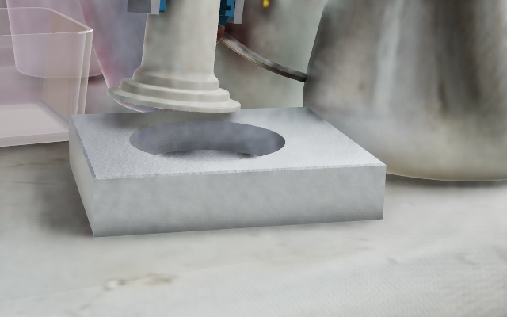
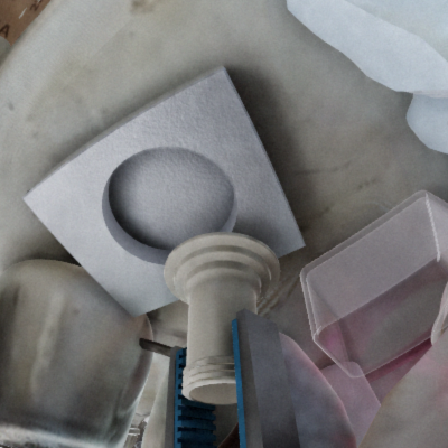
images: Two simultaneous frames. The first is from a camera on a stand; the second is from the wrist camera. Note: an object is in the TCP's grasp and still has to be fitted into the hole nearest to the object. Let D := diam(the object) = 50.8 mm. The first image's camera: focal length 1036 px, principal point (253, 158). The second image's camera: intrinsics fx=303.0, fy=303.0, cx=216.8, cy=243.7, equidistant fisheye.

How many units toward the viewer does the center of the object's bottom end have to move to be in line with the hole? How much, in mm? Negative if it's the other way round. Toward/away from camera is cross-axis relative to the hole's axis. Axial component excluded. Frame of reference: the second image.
+29.0

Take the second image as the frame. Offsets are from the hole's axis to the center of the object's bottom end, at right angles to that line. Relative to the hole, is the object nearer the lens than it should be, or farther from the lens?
Farther

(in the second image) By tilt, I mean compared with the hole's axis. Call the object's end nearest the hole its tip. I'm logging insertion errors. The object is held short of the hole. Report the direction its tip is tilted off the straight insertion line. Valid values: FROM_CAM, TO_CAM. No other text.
TO_CAM

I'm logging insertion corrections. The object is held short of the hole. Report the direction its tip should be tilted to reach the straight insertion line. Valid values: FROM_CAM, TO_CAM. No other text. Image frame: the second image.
FROM_CAM

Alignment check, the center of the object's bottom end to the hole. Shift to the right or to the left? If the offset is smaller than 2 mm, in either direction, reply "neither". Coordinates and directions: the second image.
Left

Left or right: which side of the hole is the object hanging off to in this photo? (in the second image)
right

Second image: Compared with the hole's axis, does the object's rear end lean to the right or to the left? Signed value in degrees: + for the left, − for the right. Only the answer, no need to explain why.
+3.8

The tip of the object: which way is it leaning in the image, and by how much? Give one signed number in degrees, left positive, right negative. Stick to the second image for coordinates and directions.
-3.8°
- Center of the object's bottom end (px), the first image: (173, 101)
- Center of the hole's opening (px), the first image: (207, 139)
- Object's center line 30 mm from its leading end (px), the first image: (182, 22)
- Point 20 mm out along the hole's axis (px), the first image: (208, 83)
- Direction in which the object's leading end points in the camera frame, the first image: [-0.12, 0.98, 0.16]
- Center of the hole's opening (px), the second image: (168, 212)
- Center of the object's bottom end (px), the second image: (222, 275)
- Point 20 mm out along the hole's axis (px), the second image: (165, 241)
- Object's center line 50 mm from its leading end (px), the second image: (224, 384)
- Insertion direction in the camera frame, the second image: [-0.07, -0.59, 0.80]
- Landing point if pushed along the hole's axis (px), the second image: (220, 266)
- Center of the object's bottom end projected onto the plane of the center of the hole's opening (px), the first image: (173, 116)
